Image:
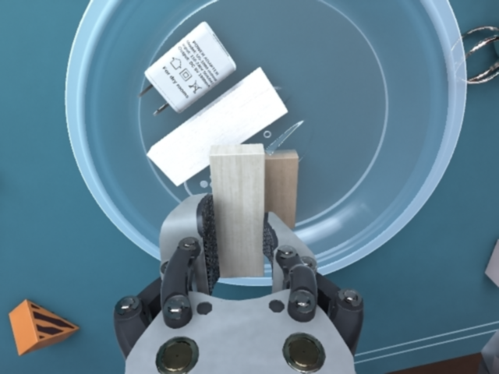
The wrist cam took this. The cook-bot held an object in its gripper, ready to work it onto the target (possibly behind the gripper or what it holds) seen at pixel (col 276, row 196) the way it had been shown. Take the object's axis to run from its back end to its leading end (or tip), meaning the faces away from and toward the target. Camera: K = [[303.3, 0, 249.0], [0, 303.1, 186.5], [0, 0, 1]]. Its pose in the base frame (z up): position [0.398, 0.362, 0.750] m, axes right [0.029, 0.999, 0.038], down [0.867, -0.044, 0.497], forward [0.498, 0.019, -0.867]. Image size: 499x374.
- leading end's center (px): (239, 210)
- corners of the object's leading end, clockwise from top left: (210, 144), (262, 143), (262, 261), (221, 263)
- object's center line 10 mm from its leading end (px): (239, 218)
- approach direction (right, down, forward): [-0.04, -0.50, 0.87]
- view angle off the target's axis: 32°
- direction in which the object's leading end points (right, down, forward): [-0.03, -0.49, 0.87]
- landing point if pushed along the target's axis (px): (239, 193)
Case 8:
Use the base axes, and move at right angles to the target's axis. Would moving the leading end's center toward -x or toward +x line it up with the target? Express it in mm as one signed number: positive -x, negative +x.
-4.3
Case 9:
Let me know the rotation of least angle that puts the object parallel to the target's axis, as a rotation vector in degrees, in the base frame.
[0, 1, 0]
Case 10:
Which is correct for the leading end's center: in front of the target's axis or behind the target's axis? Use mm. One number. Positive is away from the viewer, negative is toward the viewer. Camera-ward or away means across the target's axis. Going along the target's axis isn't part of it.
-6.6
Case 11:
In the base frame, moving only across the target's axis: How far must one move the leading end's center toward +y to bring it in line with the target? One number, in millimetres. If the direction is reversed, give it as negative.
26.5
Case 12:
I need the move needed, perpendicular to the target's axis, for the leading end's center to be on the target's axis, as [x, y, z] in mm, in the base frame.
[4.3, 26.5, 0.0]
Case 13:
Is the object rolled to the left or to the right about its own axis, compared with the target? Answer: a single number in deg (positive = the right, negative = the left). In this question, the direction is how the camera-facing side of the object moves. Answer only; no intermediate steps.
1
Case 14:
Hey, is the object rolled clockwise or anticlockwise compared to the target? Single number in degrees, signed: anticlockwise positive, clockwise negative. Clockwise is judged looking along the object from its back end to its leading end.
-1
